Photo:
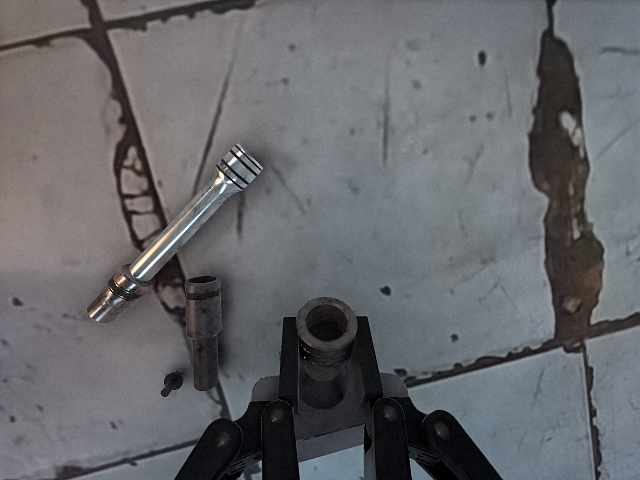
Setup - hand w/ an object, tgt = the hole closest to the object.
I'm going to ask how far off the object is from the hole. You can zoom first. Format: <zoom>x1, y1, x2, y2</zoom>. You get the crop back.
<zoom>220, 270, 380, 430</zoom>
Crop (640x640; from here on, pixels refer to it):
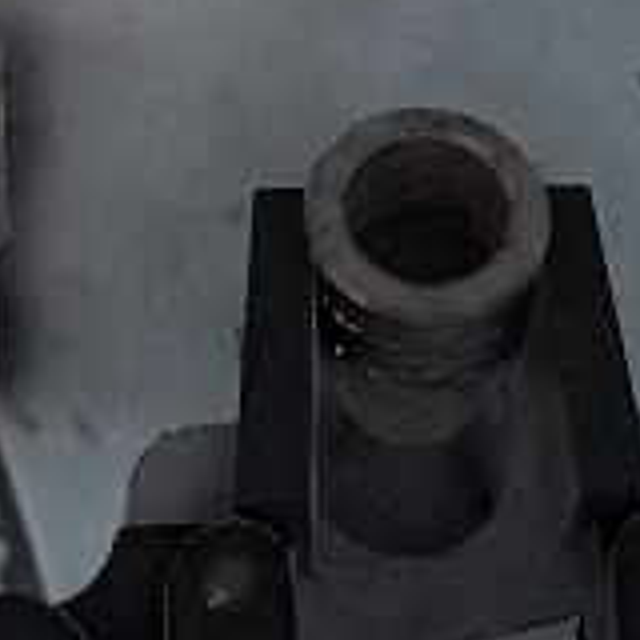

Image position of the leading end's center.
(411, 367)

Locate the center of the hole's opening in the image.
(405, 436)

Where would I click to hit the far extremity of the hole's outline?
(416, 336)

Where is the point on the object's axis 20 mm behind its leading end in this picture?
(417, 297)

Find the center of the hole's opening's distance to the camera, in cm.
17.2 cm

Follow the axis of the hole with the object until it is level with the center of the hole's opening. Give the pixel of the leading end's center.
(408, 388)

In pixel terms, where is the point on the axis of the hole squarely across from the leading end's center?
(407, 415)

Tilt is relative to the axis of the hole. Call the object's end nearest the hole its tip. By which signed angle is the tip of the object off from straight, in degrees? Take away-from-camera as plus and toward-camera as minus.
+3°

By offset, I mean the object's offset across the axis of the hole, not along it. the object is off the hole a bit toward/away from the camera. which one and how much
away, 7 mm
